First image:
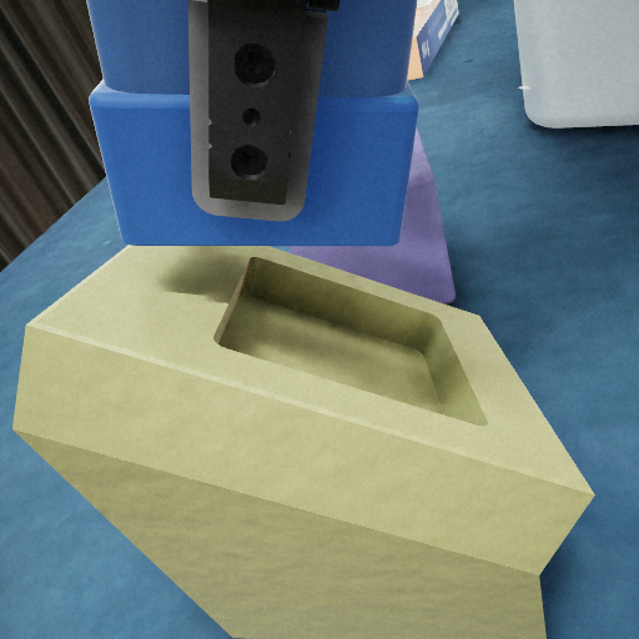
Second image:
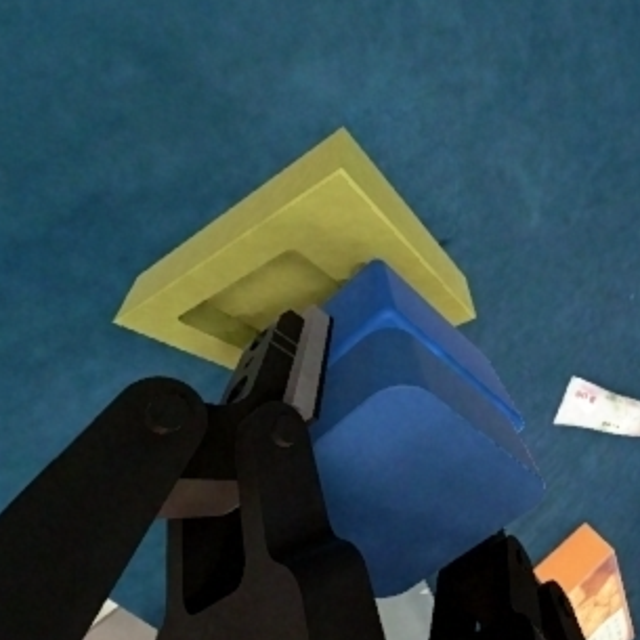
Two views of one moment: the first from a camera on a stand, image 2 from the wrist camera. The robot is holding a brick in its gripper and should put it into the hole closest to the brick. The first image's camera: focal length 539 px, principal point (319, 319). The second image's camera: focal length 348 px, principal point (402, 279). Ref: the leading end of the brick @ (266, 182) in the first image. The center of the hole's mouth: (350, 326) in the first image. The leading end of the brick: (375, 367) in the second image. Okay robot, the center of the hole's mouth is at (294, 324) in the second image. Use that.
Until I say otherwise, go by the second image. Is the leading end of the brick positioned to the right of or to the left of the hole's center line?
right
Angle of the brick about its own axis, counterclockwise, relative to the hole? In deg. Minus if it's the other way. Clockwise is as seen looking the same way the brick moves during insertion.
7
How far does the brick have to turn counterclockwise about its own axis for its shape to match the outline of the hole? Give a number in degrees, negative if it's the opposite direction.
-7
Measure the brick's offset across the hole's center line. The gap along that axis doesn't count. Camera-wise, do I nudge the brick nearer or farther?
farther
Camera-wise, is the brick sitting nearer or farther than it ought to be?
nearer
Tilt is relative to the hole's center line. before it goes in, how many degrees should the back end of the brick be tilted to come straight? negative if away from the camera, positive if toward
-23°
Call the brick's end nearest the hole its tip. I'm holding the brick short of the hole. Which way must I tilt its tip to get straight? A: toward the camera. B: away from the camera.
A
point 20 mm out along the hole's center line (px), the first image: (376, 260)
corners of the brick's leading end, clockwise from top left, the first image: (167, 135), (370, 138), (402, 247), (118, 246)
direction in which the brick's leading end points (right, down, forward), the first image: [-0.03, 0.76, 0.65]
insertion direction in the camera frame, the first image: [-0.32, 0.87, 0.38]
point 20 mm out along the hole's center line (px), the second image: (288, 366)
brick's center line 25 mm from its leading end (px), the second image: (381, 421)
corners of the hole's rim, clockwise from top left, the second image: (173, 319), (292, 246), (399, 328), (295, 373)
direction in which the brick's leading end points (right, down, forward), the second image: [-0.16, -0.43, 0.89]
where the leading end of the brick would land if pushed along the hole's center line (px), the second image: (372, 307)
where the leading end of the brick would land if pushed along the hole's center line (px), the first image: (239, 275)
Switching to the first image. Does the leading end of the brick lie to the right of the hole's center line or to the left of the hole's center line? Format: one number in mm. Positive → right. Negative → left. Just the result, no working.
-34.2
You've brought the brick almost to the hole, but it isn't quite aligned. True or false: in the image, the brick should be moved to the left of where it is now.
False
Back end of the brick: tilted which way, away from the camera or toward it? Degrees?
Toward the camera, 18°
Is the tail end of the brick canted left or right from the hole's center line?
left
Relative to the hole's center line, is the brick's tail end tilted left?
yes
